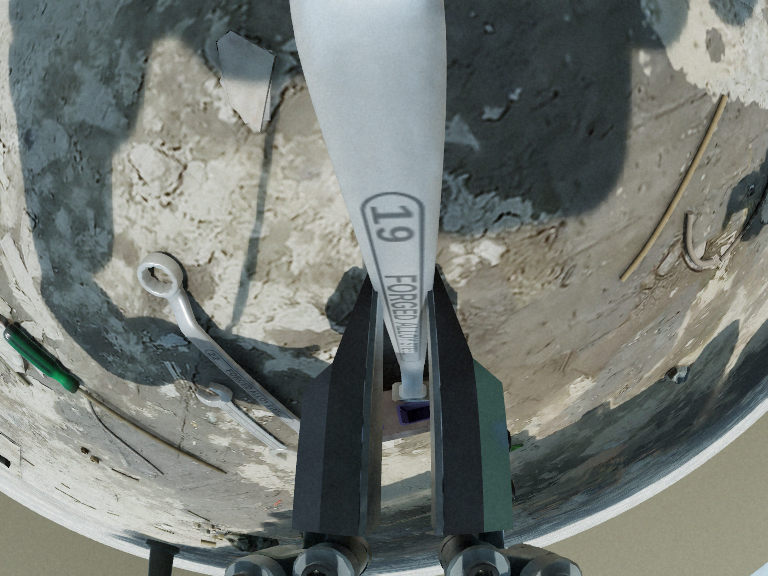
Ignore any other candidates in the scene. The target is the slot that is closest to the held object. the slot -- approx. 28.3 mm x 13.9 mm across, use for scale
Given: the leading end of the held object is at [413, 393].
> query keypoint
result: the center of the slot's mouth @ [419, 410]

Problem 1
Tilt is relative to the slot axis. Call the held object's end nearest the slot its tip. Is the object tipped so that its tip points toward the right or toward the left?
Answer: Its tip points toward the left.
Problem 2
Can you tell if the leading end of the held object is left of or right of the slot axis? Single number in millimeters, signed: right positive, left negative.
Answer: -1.1
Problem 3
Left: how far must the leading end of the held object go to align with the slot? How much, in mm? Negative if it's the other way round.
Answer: -1.1
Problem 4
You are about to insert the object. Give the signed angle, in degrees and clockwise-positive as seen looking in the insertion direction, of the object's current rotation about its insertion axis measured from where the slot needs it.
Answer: +13°
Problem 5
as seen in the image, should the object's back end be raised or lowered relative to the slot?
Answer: it should be raised.
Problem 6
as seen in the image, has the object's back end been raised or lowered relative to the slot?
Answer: it's been lowered.
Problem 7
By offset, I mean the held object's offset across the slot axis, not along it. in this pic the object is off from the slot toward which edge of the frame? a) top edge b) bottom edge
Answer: a
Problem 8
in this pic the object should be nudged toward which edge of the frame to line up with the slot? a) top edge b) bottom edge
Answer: b
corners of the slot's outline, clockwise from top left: [398, 406], [436, 396], [441, 414], [402, 424]
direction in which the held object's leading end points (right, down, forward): [0.09, 0.38, 0.92]
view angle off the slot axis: 11°
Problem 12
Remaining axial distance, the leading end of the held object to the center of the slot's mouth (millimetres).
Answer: Can't tell exactly from nearly end-on: about 14 to 40 mm. A look from the side would settle it.
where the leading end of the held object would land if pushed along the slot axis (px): [418, 398]
